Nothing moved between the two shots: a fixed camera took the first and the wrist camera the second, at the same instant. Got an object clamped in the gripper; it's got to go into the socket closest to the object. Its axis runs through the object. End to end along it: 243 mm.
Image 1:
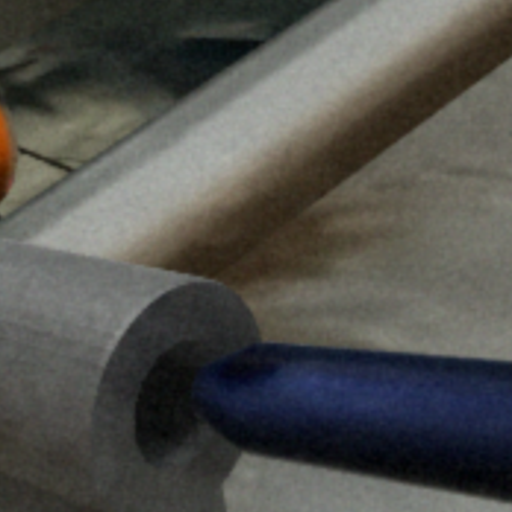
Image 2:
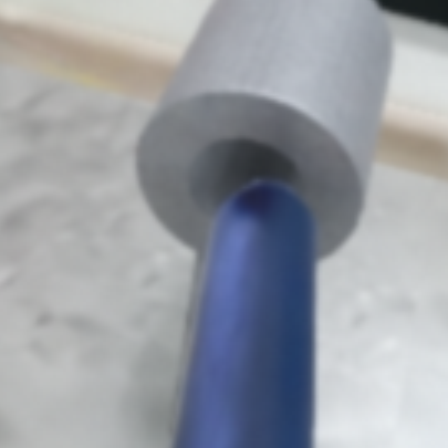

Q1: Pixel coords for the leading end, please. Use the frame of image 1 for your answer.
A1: (207, 391)
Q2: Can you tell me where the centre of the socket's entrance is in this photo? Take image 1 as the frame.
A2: (180, 405)
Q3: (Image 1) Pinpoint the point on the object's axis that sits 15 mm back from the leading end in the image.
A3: (377, 413)
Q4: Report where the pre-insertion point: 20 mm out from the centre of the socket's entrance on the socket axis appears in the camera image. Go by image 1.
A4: (393, 468)
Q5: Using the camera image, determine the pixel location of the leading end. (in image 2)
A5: (268, 199)
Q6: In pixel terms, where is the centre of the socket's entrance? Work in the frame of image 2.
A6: (246, 188)
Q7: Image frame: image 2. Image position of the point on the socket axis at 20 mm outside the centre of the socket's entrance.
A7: (193, 338)
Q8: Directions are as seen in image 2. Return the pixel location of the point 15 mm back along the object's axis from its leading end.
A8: (257, 309)
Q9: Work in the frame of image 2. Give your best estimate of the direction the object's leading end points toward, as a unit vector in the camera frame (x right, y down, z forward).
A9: [0.04, -0.56, 0.83]
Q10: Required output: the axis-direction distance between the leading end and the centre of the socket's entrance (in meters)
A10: 0.0011
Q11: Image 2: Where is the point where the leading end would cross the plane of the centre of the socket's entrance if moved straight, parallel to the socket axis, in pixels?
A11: (270, 192)
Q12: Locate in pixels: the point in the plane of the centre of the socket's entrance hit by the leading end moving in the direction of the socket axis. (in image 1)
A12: (197, 388)
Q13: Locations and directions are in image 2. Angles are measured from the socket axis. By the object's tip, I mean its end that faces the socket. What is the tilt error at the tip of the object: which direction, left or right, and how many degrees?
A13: Left, 8°
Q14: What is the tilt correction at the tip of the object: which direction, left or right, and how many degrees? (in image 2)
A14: Right, 8°
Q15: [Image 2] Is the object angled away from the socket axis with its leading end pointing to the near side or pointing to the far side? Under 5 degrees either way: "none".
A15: none
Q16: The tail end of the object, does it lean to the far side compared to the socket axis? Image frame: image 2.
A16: No
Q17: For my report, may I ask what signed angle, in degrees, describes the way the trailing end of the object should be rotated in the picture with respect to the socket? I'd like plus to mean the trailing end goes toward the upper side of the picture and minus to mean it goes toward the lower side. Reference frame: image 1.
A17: -8°
